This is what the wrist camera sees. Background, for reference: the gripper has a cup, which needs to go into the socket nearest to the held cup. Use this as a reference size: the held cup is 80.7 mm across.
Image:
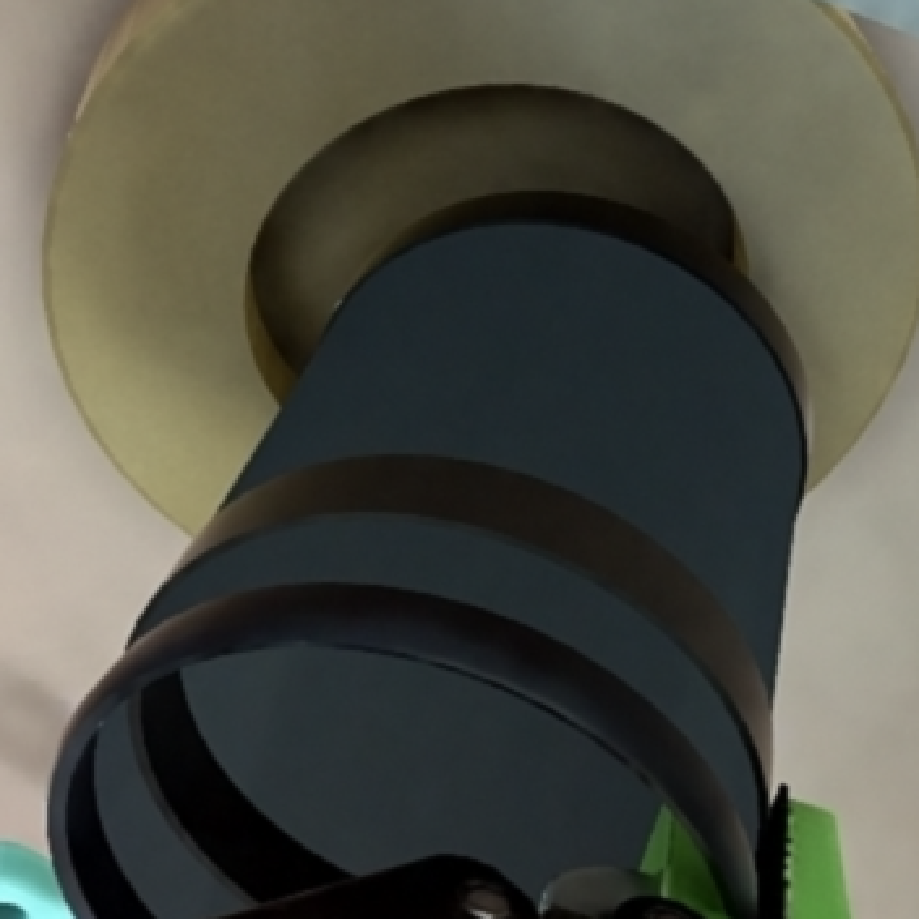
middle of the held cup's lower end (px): [564, 409]
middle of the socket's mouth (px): [501, 310]
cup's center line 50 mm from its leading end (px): [491, 615]
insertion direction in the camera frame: [-0.11, -0.54, 0.83]
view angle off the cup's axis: 36 degrees
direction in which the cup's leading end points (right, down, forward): [0.18, -0.47, 0.86]
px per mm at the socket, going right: 6.0
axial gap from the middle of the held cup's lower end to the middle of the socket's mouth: 12.6 mm
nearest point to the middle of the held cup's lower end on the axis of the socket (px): [506, 356]
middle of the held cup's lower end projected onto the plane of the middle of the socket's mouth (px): [556, 362]

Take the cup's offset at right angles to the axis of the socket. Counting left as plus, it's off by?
-8.0 mm

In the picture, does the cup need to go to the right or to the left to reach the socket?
It needs to go to the left.

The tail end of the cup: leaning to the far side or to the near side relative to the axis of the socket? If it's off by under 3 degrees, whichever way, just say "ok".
near side

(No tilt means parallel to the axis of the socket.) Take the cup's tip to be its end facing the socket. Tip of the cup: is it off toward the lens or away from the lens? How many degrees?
Away from the lens, 6°

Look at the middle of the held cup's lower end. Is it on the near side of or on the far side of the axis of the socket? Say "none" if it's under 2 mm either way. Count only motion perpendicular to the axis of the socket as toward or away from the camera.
far side

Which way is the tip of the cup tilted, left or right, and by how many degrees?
Right, 17 degrees

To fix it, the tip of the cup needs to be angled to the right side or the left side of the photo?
It needs to be angled to the left side.
